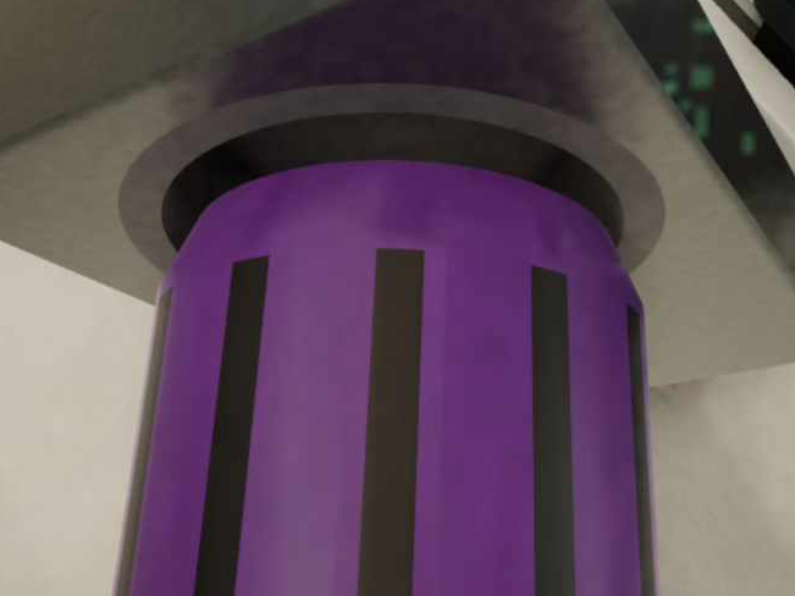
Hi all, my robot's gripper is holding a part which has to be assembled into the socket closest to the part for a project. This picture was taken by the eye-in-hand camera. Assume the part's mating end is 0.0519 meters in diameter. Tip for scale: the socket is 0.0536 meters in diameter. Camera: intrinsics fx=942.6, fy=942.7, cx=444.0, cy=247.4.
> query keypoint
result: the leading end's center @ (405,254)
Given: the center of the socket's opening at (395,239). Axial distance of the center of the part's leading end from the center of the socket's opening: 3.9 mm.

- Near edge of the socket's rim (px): (396,112)
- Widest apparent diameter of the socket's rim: 462 px
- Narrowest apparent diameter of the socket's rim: 208 px
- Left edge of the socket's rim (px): (166,235)
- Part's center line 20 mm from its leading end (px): (397,431)
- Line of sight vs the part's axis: 68 deg
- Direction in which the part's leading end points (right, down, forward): [0.02, -0.92, 0.38]
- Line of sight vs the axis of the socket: 64 deg
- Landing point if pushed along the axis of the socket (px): (405,223)
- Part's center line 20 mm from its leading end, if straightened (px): (402,428)

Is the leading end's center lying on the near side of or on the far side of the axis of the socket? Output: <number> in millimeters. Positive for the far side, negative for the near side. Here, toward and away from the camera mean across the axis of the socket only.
-4

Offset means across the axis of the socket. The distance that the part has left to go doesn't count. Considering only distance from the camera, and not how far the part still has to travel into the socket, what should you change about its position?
Move it farther from the camera

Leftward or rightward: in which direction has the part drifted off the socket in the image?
Rightward

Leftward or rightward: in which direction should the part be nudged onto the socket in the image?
Leftward

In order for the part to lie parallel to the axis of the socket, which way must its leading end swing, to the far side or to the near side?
Far side

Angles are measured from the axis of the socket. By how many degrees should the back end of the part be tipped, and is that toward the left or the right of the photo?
2°, toward the right.

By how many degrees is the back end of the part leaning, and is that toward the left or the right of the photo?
2°, toward the left.
